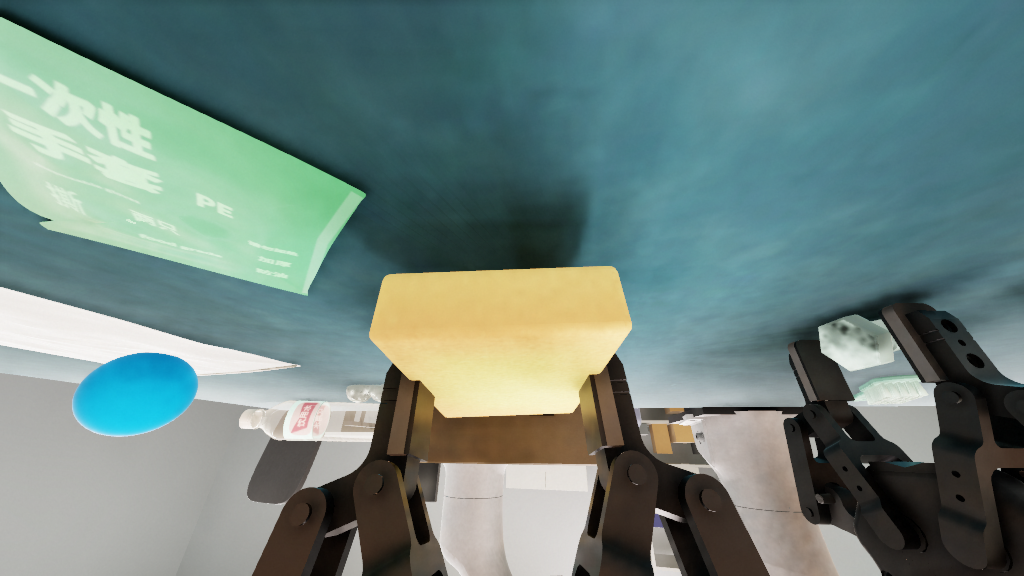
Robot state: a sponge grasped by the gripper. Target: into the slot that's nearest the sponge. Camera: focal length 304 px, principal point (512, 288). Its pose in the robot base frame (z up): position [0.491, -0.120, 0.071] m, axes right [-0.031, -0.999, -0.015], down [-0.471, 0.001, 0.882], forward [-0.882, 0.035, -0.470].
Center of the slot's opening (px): (500, 394)
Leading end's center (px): (508, 395)
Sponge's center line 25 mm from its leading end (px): (506, 382)
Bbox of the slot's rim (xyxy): [441, 373, 559, 415]
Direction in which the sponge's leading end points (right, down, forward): [0.03, 0.55, 0.83]
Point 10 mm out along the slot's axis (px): (499, 391)
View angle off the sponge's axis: 14 degrees

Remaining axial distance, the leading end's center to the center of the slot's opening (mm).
Can't tell exactly from nearly end-on: about 19 to 40 mm. A look from the side would help.
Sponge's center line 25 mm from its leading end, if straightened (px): (506, 387)
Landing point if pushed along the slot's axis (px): (510, 403)

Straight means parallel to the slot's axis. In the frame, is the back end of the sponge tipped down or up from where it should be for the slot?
up

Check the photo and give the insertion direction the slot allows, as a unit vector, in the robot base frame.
[-1.00, 0.00, 0.00]

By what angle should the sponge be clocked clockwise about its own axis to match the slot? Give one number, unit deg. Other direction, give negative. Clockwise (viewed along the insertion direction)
3

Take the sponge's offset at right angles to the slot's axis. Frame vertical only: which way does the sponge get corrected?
Toward the top

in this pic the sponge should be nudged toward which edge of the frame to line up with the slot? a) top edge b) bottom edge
a

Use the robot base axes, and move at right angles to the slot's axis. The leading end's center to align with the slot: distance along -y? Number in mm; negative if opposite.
-6

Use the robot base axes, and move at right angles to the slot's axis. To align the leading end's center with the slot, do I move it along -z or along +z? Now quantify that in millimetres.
6 mm -z

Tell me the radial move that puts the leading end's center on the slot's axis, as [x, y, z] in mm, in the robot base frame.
[0.0, 6.3, -5.5]

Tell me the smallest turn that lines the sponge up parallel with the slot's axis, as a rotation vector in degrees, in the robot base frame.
[0, -5, 0]

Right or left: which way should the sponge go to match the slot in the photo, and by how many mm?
Left, 6 mm

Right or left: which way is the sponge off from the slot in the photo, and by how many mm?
Right, 6 mm
